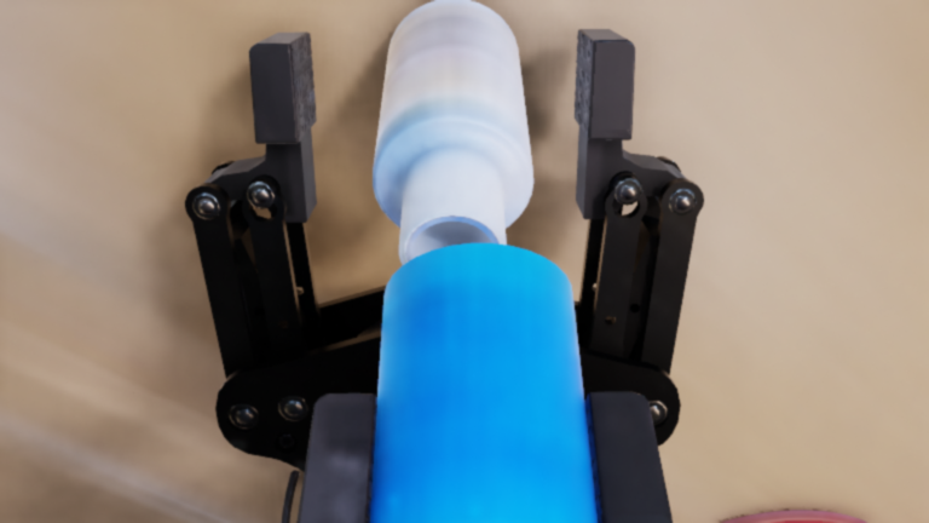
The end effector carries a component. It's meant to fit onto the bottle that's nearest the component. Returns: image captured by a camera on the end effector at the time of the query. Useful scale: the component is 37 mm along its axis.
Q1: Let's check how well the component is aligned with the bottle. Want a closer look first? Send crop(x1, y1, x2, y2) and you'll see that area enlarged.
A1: crop(170, 73, 620, 523)
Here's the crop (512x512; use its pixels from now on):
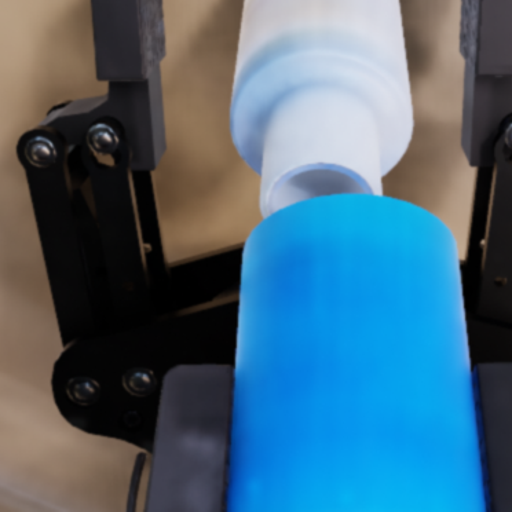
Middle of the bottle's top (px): x=321, y=204
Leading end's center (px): x=350, y=260
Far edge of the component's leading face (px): x=349, y=315
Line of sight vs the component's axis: 56 degrees
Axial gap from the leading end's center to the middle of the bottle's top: 10.4 mm
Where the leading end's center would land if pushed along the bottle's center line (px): x=348, y=203
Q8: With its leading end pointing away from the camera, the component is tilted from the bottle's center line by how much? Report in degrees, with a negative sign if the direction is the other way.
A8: -10
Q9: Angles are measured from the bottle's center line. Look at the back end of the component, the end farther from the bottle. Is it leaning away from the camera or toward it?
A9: Away
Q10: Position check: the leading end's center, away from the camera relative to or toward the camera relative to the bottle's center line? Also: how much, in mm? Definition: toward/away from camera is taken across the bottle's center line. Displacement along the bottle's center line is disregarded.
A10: Toward, 0.2 mm
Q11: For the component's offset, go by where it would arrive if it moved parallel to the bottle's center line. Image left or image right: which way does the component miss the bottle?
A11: Image right
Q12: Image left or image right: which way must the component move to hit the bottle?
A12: Image left
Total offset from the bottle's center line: 3.5 mm
